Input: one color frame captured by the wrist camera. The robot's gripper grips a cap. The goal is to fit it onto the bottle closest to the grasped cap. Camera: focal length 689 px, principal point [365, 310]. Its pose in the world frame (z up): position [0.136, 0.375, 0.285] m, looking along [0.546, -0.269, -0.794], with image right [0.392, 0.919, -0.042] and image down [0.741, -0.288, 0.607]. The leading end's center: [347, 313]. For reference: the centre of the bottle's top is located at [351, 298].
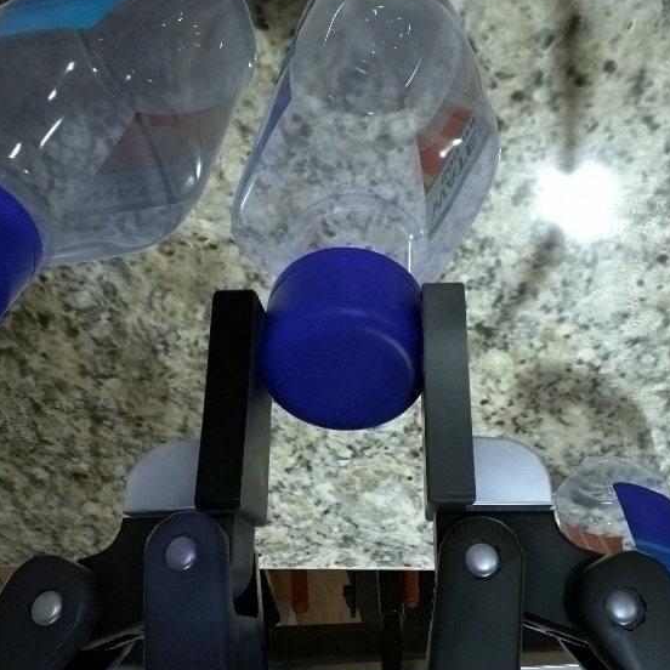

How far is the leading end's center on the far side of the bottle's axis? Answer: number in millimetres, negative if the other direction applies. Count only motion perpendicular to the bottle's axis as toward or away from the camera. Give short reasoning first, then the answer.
Leading end at [347, 313], bottle at [351, 298]
Gap along the axis ≈ 7.9 mm
Pushed straight on, it lands at [349, 289]
Its miss has a component of 8.9 px to the near side
Scale that way ≈ 3.97 px/mm
Offset = 8.9 / 3.97 = 2.2 mm
=> -2.2
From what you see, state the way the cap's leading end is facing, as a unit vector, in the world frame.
[-0.02, -0.01, -1.00]
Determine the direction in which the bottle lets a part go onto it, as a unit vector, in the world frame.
[0.00, 0.00, -1.00]
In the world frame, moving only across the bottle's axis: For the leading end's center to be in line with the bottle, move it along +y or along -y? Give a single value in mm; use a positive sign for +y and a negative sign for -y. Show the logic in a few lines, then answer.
Move right ≈ 0.6 mm, along [0.48, 0.88, 0.00]
Move to the far side ≈ 2.2 mm, along [0.88, -0.48, 0.00]
y: 0.6 × 0.88 + 2.2 × -0.48 = -0.5 mm
=> -0.5
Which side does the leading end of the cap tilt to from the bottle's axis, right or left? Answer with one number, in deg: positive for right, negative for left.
-1
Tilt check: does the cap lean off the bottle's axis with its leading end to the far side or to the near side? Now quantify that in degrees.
1° to the near side
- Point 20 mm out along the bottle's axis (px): [345, 364]
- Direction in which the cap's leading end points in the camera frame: [0.03, -0.62, 0.79]
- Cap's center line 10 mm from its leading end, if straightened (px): [344, 347]
